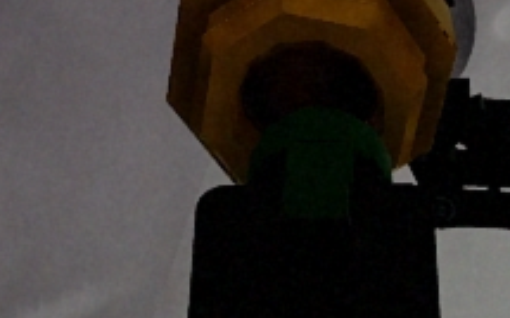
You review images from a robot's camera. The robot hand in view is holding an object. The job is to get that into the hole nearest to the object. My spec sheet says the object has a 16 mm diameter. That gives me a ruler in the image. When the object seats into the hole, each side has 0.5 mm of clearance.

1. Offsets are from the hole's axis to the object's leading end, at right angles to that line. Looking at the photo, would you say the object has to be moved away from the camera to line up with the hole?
No

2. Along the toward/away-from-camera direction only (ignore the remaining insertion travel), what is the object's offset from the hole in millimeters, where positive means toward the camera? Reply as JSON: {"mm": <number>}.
{"mm": -3}

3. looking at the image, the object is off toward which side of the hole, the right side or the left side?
the right side

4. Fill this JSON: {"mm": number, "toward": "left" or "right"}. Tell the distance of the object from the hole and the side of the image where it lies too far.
{"mm": 2, "toward": "right"}

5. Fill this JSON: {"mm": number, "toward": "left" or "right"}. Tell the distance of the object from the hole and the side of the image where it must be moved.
{"mm": 2, "toward": "left"}
